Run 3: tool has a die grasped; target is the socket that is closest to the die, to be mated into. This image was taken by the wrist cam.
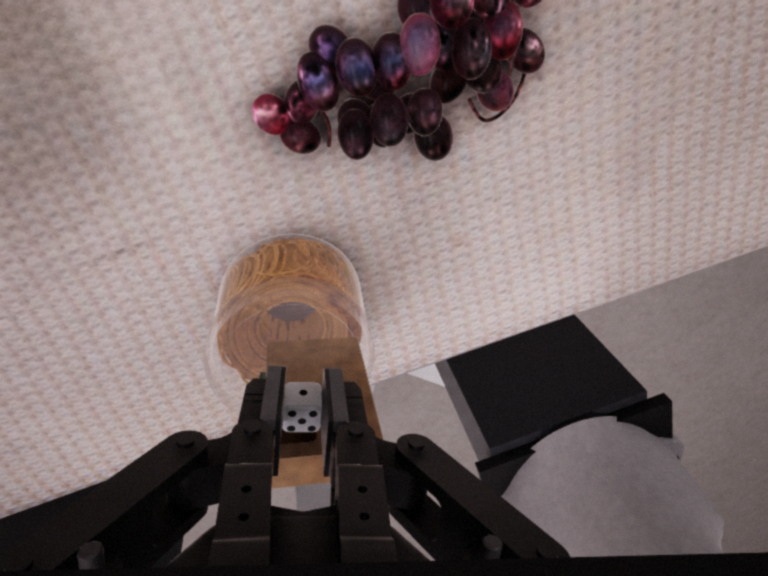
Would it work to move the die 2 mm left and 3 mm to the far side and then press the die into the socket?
Not yet. Swing the die's rear end 4.1° left and 3.6° to the far side, pivoting on its leading end. Roll it 3.2° counterclockwise, as seen from its rear end. Then make that move, and push it straight in.
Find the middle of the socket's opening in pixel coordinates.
x=296, y=428
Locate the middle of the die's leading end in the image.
x=301, y=420
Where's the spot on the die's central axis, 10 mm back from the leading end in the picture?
x=302, y=402
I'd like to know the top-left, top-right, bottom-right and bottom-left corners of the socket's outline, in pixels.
x=276, y=416, x=314, y=413, x=317, y=440, x=277, y=444
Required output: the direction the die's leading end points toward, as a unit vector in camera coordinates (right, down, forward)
[-0.14, 0.84, 0.52]
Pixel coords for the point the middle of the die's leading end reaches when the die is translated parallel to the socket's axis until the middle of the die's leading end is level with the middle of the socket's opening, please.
x=301, y=433
